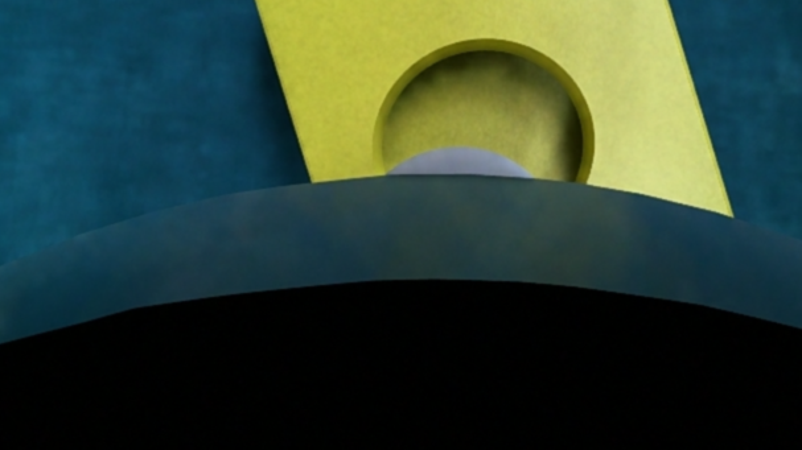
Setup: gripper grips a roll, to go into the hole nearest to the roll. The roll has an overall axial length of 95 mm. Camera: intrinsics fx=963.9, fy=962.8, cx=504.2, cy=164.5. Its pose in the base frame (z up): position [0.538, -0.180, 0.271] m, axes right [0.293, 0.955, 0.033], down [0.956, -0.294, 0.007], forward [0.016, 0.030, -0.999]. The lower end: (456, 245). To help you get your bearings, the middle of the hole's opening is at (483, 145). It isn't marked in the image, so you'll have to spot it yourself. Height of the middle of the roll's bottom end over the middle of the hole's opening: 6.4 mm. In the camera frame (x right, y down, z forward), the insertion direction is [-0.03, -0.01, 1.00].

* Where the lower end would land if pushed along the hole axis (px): (456, 243)

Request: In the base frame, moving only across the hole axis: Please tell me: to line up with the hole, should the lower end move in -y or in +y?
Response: +y

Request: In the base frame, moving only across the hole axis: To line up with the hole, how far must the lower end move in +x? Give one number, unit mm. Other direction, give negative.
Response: -20.1

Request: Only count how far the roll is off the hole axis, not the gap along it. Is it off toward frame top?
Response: No

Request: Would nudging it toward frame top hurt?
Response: No

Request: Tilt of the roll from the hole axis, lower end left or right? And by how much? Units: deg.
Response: Can't tell exactly from this view: probably between 28° left and 54° right. A closer look or another angle would help.

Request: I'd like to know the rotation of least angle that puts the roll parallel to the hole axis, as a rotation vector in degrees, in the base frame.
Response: [-1, -5, 0]

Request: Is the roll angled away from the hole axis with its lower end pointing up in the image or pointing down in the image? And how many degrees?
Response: Can't tell exactly from this view: probably between 64° up and 18° down. A closer look or another angle would help.

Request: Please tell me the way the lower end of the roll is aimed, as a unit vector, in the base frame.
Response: [-0.10, 0.02, -1.00]
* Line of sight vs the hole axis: 1°
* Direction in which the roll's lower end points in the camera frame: [-0.05, -0.10, 0.99]
